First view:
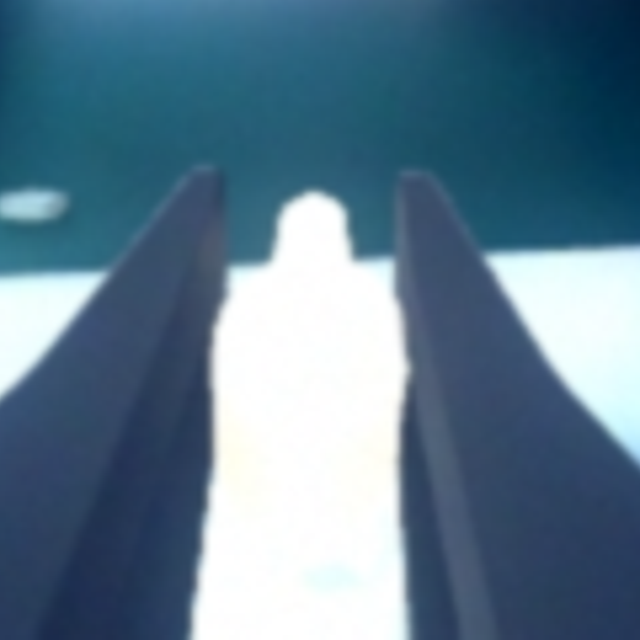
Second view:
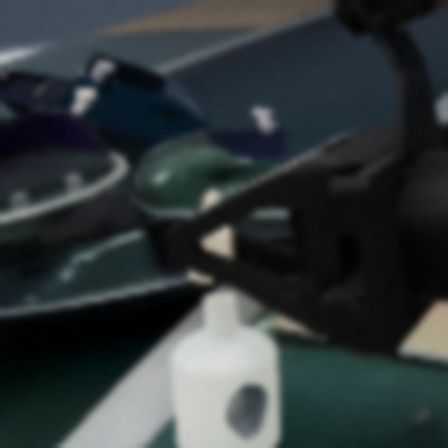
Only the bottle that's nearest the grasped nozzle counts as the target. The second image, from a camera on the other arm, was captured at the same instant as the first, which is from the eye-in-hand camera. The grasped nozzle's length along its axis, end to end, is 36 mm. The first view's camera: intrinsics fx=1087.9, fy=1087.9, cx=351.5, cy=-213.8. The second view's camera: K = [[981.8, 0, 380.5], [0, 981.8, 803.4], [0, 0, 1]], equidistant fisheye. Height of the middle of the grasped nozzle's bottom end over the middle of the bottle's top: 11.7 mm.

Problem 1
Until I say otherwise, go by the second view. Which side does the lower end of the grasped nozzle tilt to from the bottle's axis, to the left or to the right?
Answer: left
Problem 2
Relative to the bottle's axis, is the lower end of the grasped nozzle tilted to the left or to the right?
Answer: left
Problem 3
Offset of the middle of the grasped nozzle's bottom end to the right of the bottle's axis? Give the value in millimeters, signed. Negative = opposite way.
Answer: -3
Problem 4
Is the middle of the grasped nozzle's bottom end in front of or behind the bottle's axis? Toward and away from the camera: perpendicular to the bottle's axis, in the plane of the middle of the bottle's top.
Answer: in front
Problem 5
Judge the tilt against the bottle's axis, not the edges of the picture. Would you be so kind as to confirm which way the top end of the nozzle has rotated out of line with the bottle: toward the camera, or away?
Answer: Toward
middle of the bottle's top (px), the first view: (330, 534)
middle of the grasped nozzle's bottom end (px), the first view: (308, 446)
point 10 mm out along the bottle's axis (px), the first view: (330, 480)
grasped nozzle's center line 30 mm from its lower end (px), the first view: (302, 257)
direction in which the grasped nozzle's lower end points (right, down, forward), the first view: [-0.01, 0.83, 0.57]
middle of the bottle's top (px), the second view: (219, 298)
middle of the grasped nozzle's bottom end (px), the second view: (210, 274)
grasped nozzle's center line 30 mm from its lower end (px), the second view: (209, 206)
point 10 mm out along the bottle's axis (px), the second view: (217, 276)
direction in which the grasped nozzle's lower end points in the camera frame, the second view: [-0.06, 0.59, 0.80]
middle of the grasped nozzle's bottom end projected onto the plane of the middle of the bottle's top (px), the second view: (213, 300)
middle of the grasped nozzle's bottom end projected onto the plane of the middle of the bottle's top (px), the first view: (310, 511)
